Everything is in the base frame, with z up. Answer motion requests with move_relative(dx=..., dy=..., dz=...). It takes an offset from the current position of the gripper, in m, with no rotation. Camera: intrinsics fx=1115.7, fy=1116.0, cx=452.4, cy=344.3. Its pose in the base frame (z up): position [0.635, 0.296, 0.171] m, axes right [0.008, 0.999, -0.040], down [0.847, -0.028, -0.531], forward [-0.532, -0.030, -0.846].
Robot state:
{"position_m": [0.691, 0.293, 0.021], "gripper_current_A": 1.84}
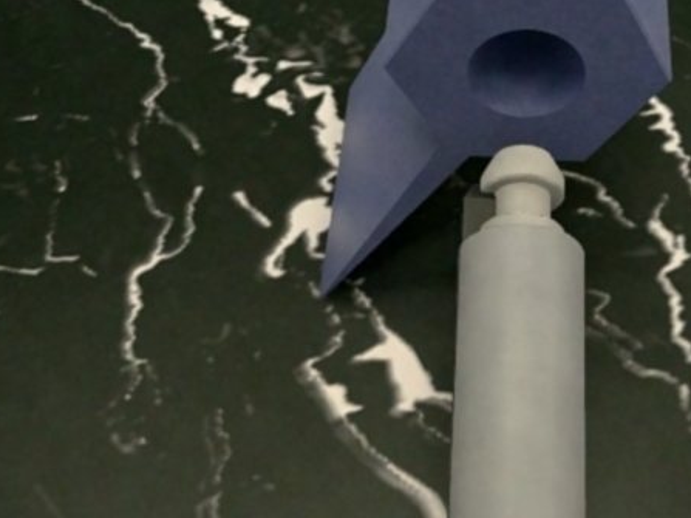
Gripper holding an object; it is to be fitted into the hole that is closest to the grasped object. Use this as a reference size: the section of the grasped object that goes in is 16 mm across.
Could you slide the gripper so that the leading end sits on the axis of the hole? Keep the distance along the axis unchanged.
move_relative(dx=0.000, dy=0.000, dz=0.000)
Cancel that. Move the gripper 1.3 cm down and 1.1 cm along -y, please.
move_relative(dx=0.000, dy=-0.011, dz=-0.013)
